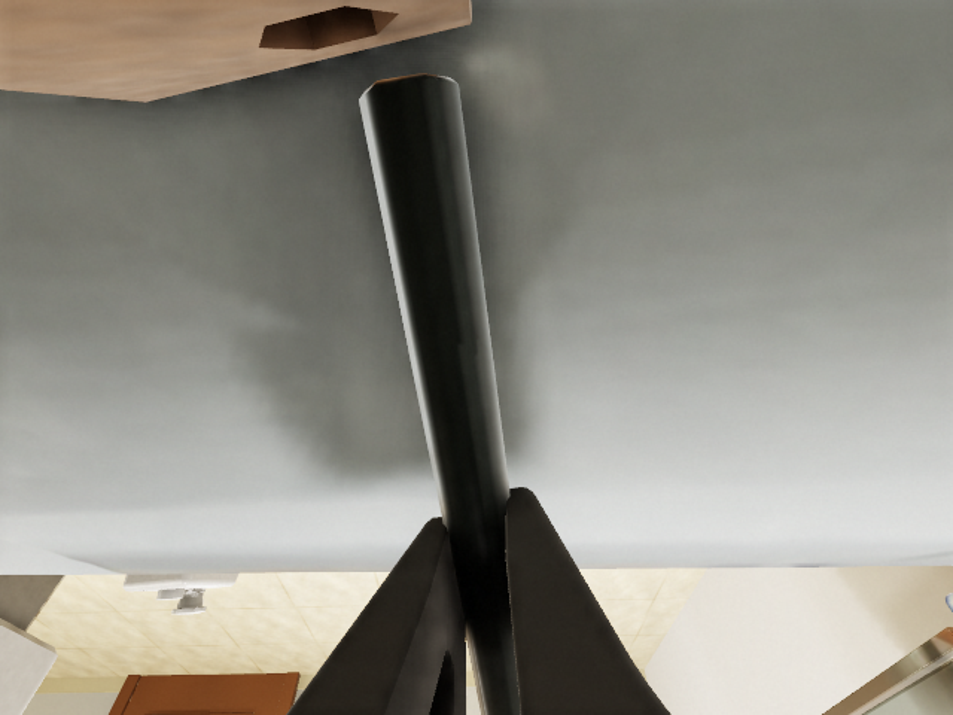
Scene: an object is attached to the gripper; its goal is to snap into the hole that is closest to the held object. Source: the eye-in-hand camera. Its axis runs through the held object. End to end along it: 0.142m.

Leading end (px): (406, 84)
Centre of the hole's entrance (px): (327, 31)
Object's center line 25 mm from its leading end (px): (449, 347)
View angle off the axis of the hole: 78°
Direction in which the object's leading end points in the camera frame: [-0.13, -0.92, -0.37]
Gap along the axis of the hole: 4.0 mm
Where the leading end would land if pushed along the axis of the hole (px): (394, 29)
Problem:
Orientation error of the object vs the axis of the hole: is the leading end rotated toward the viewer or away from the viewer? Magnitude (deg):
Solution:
Away, 4°
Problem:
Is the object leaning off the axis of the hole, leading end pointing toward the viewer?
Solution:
No
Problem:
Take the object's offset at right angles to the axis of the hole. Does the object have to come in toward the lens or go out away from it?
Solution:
in
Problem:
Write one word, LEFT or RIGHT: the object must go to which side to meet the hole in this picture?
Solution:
LEFT
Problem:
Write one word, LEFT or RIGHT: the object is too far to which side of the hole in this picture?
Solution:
RIGHT
